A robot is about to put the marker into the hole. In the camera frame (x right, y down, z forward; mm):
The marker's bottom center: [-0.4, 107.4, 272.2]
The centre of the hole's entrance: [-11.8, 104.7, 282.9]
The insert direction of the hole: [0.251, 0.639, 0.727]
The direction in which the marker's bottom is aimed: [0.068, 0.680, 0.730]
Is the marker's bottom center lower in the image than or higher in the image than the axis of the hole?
lower
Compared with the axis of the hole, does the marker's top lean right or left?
right
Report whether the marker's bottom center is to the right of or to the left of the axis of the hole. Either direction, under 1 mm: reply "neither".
right
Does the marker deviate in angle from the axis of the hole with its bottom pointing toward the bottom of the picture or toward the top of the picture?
down
